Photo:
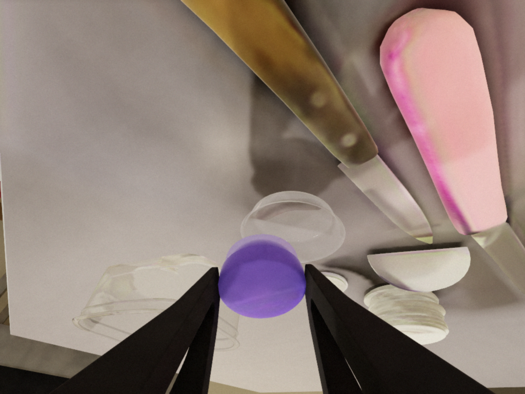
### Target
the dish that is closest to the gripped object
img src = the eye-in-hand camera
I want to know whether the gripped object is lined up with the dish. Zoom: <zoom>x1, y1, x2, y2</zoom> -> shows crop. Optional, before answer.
<zoom>140, 124, 410, 394</zoom>
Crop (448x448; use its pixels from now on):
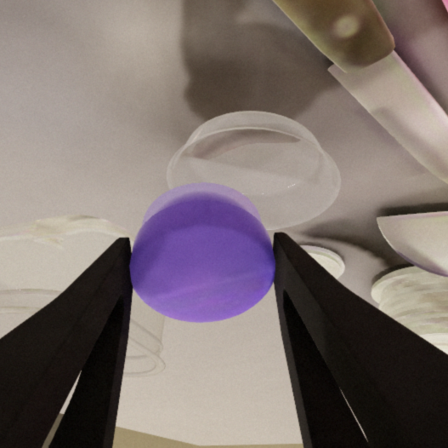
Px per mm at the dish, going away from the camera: 1.7
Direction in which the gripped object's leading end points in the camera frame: [-0.02, -0.47, 0.88]
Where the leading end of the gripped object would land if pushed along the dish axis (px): x=208, y=177

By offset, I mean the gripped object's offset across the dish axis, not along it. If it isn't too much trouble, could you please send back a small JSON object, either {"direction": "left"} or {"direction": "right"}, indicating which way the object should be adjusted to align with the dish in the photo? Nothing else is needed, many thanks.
{"direction": "right"}

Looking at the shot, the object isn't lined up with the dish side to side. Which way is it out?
Left

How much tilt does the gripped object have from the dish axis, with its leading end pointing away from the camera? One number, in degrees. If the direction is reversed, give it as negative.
17

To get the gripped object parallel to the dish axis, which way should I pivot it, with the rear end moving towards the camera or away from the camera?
Away
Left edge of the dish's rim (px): x=170, y=178
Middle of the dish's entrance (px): x=251, y=185
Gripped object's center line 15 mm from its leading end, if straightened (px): x=196, y=276
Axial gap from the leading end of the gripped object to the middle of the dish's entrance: 20.3 mm
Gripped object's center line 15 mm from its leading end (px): x=202, y=268
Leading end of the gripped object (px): x=201, y=230

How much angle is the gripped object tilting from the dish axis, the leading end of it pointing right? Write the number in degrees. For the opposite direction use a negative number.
-7

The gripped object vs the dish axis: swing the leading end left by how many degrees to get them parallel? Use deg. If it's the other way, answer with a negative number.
-7

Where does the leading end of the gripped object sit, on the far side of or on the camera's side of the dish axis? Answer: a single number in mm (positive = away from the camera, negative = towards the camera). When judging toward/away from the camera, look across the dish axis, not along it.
-2.2

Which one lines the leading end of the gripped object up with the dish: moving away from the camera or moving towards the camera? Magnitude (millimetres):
Away, 2.2 mm
